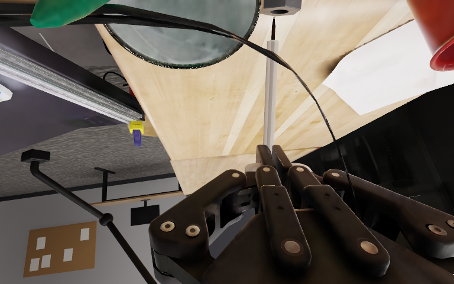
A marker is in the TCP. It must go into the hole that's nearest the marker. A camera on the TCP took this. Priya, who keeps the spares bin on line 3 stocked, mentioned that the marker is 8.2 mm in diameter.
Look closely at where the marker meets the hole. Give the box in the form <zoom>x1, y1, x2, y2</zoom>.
<zoom>230, 0, 330, 100</zoom>
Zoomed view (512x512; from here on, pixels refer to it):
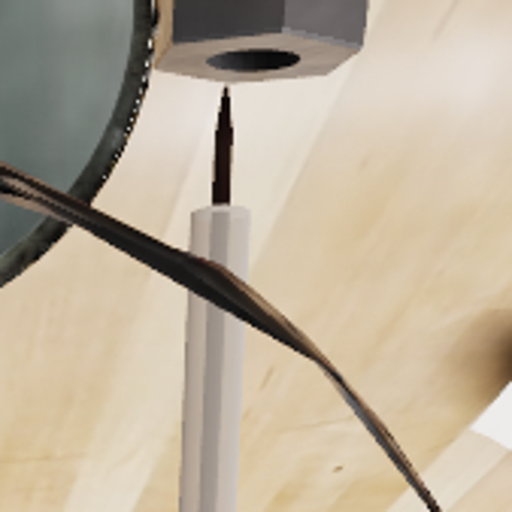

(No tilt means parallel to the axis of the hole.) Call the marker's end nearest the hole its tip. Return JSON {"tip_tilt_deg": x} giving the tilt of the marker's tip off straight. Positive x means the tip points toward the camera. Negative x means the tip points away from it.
{"tip_tilt_deg": -8}

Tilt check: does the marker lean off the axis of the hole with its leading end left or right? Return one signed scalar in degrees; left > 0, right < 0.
3

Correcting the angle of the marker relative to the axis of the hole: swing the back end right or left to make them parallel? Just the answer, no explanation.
left

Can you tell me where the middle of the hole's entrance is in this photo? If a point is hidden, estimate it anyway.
[253, 60]

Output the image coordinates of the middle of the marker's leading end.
[226, 86]

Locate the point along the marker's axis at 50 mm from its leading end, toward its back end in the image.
[209, 466]

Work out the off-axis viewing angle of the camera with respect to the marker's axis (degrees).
70°

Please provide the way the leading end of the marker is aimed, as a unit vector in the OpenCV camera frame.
[0.01, -0.98, -0.18]

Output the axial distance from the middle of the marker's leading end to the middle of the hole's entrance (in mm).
3.4 mm

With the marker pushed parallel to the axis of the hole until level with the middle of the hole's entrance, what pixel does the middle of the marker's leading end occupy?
[228, 57]

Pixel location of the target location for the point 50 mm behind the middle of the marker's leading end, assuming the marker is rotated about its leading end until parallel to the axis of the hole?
[193, 465]

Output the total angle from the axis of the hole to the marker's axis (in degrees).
9°

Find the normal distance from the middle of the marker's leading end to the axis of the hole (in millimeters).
3.9 mm
